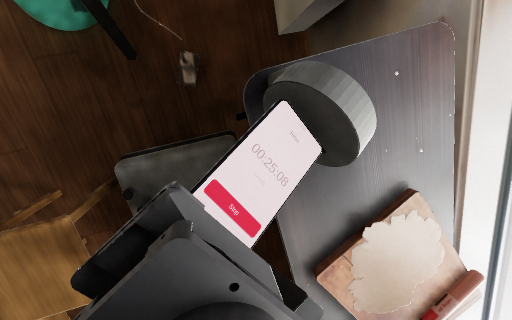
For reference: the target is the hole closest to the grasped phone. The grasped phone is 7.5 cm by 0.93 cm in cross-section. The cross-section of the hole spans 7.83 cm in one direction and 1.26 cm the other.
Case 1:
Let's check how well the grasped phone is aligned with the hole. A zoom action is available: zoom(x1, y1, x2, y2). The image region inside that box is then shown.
zoom(140, 80, 370, 310)
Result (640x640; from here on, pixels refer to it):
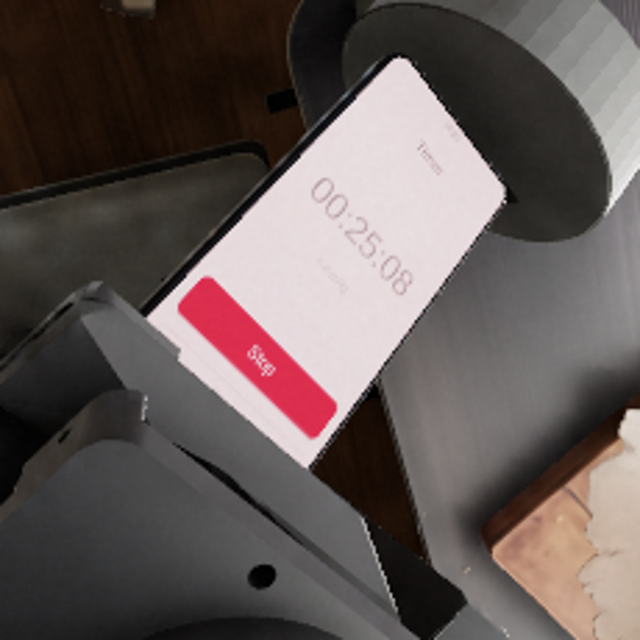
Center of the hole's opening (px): (459, 137)
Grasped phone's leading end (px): (453, 123)
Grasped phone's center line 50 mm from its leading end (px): (378, 212)
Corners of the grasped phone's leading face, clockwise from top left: (393, 57), (408, 50), (509, 185), (493, 188)
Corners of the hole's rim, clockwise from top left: (395, 68), (412, 60), (521, 203), (501, 204)
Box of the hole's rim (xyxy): [395, 60, 521, 204]
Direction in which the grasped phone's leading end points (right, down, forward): [0.61, -0.69, 0.38]
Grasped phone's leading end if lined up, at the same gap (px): (446, 153)
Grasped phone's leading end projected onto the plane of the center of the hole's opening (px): (467, 105)
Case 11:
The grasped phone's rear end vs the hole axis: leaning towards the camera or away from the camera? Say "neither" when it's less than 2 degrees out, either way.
Towards
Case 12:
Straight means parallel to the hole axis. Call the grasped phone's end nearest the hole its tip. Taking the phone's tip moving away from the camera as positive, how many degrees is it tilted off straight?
5°
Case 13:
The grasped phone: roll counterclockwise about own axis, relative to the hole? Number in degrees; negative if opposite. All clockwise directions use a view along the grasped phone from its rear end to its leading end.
0
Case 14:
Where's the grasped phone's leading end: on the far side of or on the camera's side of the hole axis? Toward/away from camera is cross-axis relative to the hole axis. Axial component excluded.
Camera's side
